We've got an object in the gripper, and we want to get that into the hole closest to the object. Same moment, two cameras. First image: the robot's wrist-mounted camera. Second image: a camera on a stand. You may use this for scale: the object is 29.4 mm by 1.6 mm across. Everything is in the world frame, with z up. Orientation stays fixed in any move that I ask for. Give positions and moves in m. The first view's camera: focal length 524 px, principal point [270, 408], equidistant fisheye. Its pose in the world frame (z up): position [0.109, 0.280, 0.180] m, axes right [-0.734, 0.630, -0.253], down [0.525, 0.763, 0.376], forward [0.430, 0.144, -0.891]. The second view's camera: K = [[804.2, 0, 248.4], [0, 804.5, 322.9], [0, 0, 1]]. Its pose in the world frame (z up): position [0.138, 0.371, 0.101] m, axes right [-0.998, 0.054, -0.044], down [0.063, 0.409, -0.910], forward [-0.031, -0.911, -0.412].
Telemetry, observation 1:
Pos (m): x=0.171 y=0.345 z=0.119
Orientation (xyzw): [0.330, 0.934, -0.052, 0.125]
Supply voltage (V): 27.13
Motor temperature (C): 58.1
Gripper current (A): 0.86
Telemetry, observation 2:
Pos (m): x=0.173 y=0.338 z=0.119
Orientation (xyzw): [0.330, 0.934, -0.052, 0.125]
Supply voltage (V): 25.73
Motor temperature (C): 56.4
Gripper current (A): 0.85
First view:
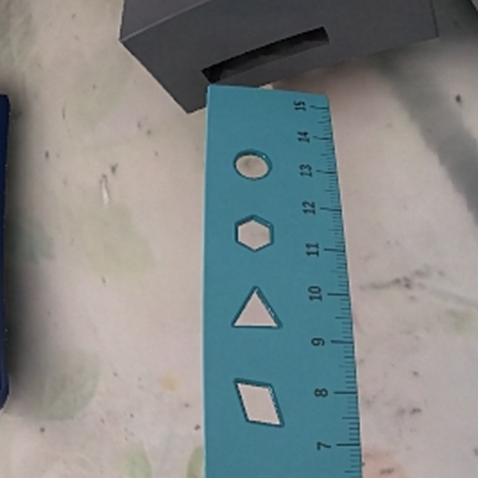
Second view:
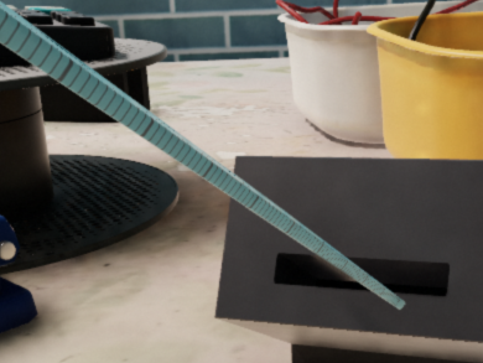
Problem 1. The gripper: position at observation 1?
x=0.171 y=0.345 z=0.119

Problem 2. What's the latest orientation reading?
[0.330, 0.934, -0.052, 0.125]
